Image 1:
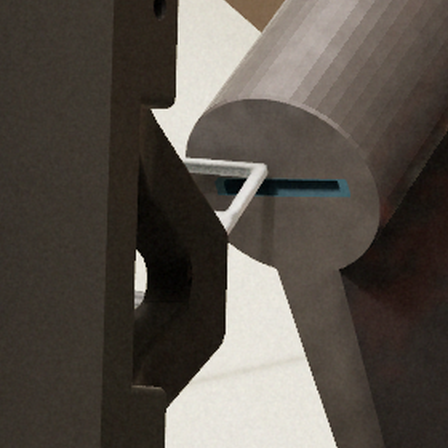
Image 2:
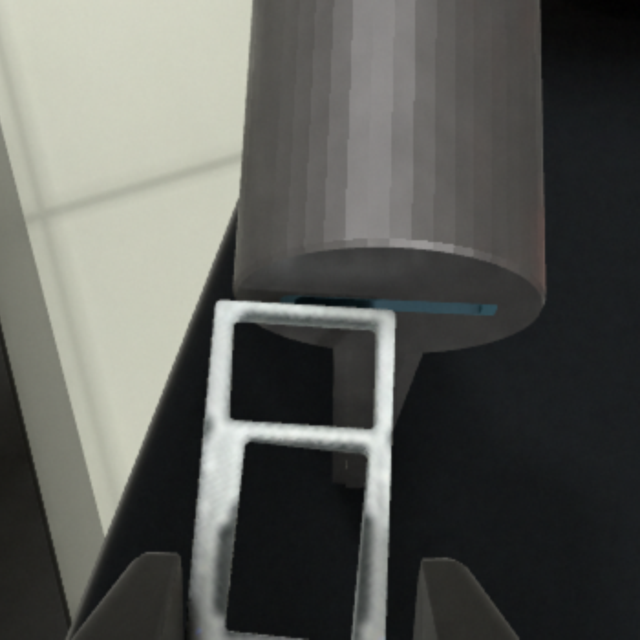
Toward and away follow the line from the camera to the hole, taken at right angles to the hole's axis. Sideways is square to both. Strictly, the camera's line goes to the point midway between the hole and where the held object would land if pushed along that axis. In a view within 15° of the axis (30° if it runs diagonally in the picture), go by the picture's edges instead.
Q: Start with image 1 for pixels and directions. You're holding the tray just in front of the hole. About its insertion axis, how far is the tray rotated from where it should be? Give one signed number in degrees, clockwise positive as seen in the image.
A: +5°

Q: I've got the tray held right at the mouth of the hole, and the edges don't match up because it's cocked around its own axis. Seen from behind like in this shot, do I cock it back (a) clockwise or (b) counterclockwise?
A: b

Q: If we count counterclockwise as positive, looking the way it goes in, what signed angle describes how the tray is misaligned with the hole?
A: -5°

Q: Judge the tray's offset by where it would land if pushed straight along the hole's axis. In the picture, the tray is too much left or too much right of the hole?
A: Too much left
